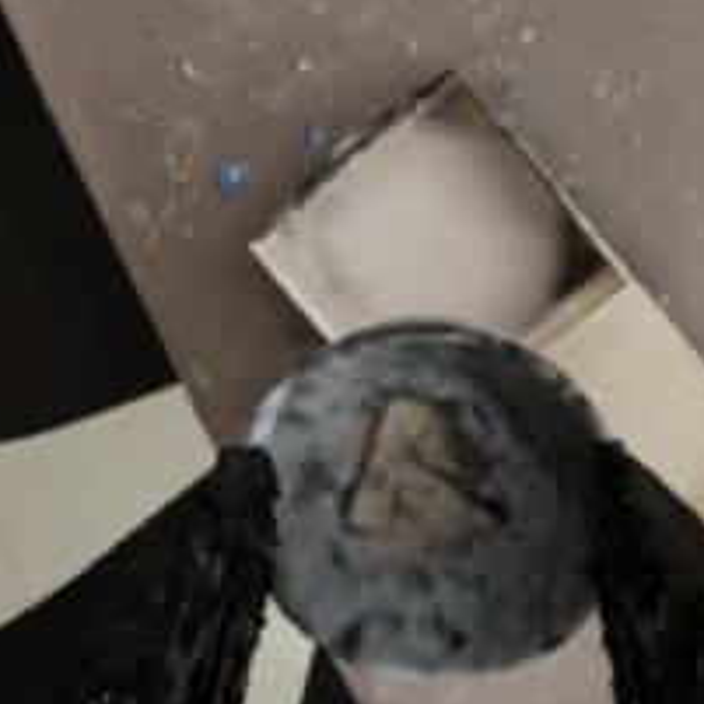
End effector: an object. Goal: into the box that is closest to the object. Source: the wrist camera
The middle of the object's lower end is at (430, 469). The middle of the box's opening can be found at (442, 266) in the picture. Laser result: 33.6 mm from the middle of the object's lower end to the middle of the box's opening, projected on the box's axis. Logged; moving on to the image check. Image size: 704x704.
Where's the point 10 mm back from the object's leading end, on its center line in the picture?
(428, 500)

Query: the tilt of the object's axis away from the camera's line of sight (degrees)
23.9 deg

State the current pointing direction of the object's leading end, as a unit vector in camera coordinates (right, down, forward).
[0.01, -0.10, 0.99]

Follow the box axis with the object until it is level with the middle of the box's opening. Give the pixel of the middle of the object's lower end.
(436, 381)

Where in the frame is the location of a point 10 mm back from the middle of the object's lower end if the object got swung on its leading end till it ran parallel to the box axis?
(427, 507)

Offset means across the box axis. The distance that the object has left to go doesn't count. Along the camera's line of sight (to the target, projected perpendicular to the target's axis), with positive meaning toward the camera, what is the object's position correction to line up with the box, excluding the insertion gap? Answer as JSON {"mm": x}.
{"mm": 23.2}

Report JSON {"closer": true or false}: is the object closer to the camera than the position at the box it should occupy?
{"closer": false}

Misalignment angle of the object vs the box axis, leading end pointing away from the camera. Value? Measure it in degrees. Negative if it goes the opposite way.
5.4

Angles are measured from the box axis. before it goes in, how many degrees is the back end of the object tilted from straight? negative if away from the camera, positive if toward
+5.4°
